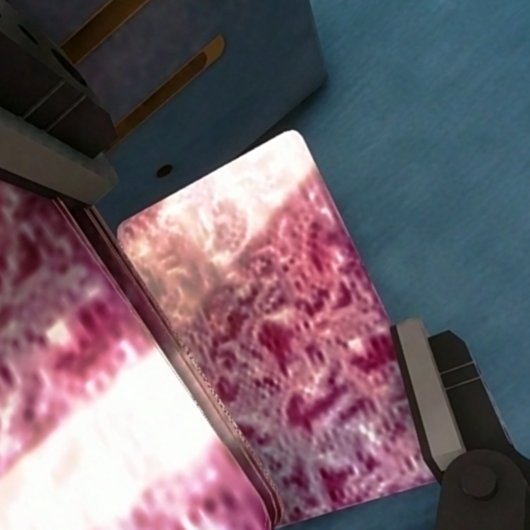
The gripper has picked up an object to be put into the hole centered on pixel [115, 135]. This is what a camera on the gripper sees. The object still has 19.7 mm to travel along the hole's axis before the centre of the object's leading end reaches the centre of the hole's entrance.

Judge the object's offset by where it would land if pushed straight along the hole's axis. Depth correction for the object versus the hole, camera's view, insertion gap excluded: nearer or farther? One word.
nearer

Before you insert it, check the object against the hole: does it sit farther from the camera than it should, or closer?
Farther

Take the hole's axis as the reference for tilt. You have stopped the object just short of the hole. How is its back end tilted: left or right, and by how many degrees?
Left, 13°

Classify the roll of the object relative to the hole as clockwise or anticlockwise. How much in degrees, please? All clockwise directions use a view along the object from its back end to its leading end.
9° anticlockwise

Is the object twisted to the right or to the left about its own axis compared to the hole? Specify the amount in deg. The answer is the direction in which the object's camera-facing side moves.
9° left

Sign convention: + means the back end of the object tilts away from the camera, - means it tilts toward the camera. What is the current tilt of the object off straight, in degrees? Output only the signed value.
+12

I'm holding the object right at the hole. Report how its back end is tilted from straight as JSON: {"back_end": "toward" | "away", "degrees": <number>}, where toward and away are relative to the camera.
{"back_end": "away", "degrees": 12}

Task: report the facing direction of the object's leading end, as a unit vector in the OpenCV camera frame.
[-0.40, -0.91, 0.13]

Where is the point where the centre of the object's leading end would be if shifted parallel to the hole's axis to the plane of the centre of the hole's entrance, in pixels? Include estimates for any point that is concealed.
[159, 129]

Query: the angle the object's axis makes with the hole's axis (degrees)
17
